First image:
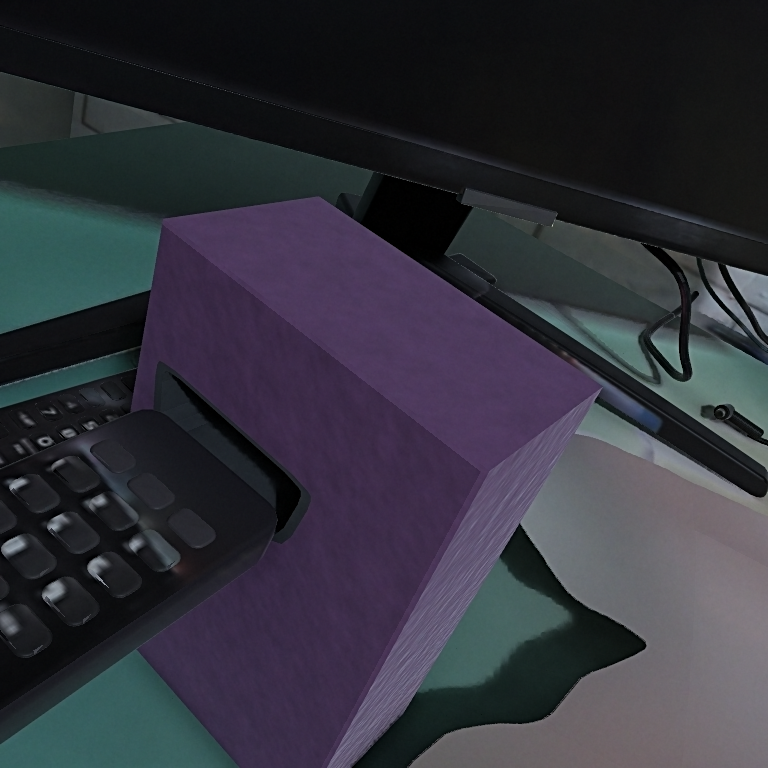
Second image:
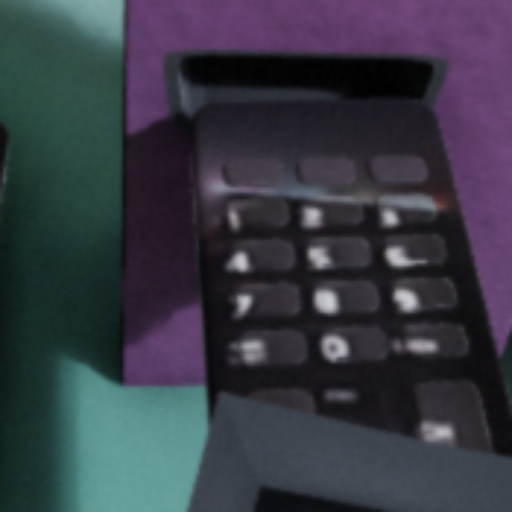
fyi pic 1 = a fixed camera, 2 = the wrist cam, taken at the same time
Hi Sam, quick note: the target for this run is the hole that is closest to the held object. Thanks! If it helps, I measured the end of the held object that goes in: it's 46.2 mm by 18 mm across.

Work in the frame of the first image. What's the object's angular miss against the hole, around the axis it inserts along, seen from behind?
2 degrees counterclockwise
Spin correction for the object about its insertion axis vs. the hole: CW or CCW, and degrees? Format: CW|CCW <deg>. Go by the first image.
CW 2
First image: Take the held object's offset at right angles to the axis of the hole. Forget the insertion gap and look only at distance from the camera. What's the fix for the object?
Move it toward the camera.
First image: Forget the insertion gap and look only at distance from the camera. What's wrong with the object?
Too far from the camera.
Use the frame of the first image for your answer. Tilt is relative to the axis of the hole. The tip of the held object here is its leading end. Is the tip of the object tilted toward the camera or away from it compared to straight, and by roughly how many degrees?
Toward the camera, 2°
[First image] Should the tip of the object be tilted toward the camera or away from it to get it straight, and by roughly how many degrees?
Away from the camera, 2°
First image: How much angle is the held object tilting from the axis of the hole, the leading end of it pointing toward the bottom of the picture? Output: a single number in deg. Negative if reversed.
-3
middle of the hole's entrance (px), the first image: [222, 454]
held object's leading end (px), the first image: [213, 480]
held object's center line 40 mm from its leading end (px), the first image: [56, 568]
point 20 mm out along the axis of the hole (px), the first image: [150, 488]
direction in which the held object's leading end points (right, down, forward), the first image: [0.60, -0.33, 0.73]
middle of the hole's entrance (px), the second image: [303, 95]
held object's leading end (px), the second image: [309, 126]
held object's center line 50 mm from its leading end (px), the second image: [344, 349]
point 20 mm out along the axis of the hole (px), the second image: [314, 171]
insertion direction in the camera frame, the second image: [-0.09, -0.70, 0.71]
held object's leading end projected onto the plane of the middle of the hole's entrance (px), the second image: [308, 118]
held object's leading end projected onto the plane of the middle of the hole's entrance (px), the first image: [221, 476]
